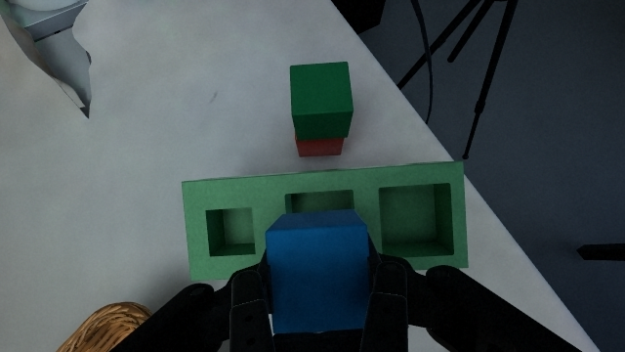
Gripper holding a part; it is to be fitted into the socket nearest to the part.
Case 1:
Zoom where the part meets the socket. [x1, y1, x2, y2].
[220, 142, 430, 352]
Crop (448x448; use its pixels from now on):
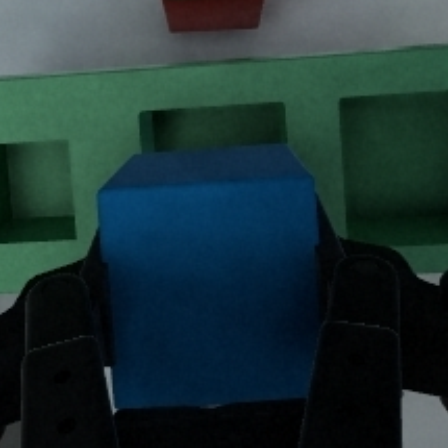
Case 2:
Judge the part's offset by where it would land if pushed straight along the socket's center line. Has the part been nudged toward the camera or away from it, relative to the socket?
Away from it
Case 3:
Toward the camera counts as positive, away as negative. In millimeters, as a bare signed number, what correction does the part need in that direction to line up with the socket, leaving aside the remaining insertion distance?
11
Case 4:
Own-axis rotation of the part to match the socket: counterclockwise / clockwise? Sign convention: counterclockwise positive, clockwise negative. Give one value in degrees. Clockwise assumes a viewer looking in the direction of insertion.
-0.3
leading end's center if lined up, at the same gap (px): (214, 193)
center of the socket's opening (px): (216, 181)
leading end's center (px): (215, 228)
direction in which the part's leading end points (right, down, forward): [0.04, -0.02, 1.00]
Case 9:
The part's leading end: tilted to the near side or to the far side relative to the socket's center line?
far side
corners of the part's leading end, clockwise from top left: (131, 153), (287, 142), (300, 303), (144, 312)
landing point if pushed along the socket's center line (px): (216, 212)
